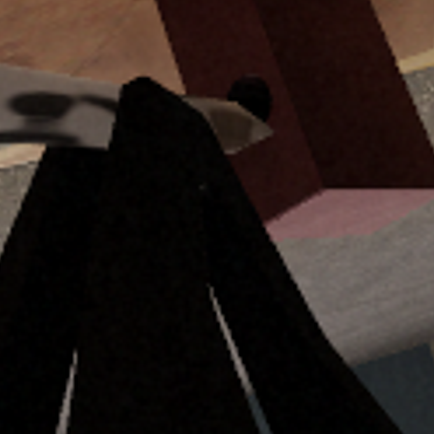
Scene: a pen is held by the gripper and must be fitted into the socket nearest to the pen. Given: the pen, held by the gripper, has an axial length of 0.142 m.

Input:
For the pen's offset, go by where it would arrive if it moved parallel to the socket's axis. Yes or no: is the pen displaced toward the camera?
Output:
Yes
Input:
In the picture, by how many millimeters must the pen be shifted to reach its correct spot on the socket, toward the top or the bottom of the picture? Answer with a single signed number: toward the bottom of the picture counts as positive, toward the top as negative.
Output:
-4.2 mm
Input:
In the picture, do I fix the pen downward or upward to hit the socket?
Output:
Fix it upward in the picture.
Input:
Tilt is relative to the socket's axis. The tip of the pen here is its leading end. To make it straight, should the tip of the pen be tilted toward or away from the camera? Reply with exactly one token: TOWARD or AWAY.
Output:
TOWARD
